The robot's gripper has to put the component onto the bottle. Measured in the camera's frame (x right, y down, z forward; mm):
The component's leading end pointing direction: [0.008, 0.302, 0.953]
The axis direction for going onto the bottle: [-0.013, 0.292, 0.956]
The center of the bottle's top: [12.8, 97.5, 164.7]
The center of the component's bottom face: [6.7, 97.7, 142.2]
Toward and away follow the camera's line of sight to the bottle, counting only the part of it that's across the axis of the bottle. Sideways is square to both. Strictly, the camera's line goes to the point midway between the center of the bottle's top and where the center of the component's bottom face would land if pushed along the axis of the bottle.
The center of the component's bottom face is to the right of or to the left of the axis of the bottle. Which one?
left
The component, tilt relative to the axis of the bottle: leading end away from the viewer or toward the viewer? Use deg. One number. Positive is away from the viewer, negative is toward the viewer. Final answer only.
1
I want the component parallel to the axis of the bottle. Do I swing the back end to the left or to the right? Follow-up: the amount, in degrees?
right, 1 deg
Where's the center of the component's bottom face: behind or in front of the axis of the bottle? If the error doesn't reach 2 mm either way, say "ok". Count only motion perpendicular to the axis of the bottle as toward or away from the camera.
behind
